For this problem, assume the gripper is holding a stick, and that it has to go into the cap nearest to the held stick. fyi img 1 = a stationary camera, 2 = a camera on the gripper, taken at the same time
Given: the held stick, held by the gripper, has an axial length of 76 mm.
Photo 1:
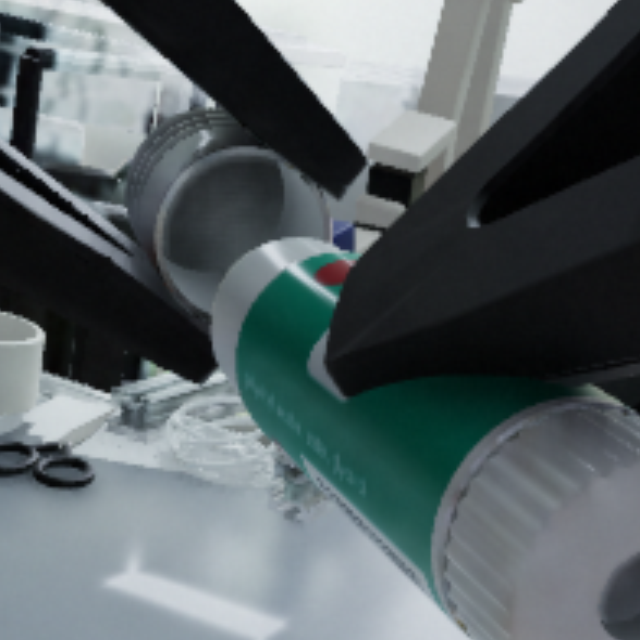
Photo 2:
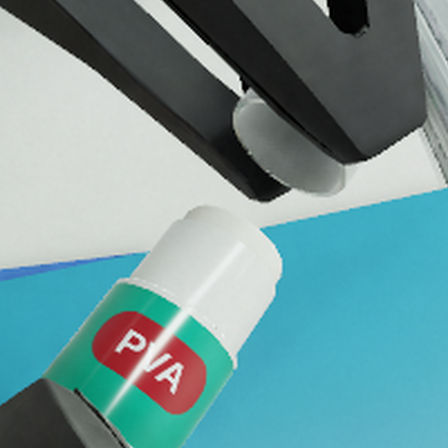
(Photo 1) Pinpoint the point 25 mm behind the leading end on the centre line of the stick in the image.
x=368, y=383

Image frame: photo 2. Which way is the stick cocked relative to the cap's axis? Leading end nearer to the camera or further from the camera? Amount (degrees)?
further, 5°

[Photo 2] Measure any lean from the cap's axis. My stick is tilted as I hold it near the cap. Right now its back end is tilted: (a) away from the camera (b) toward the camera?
b

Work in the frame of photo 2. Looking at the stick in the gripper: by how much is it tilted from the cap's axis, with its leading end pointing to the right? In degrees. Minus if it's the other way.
-2

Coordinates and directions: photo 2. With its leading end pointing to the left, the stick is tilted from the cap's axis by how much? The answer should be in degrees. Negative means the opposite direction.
+2

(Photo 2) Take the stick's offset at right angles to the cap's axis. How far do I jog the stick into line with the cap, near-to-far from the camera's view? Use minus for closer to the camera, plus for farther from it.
-3.4 mm

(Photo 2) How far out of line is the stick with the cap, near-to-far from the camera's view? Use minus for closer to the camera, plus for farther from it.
+3.4 mm

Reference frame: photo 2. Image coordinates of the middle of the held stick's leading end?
x=236, y=241

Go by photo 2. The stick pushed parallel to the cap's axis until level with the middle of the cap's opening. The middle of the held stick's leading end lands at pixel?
x=293, y=168

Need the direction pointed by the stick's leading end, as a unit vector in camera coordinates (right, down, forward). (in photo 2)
[0.57, -0.71, 0.40]

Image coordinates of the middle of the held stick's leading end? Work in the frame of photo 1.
x=283, y=317

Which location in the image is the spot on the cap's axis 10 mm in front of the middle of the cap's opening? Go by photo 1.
x=265, y=265

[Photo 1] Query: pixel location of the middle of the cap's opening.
x=244, y=239

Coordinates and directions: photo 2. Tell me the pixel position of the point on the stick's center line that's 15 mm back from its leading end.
x=176, y=324

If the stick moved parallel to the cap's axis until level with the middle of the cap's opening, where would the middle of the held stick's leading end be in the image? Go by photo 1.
x=251, y=275

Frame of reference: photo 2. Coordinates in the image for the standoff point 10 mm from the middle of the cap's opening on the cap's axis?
x=248, y=199

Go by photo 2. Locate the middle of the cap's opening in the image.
x=287, y=149

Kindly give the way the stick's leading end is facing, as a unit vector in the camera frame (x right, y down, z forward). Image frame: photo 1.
[-0.37, -0.45, 0.81]

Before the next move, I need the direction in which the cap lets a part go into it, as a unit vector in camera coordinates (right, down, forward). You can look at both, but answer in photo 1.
[-0.30, -0.51, 0.80]

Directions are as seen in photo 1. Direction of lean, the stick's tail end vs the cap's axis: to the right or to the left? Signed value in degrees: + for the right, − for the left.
+4

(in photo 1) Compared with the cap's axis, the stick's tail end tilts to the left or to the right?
right

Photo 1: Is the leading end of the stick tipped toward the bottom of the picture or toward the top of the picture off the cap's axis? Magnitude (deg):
down, 3°
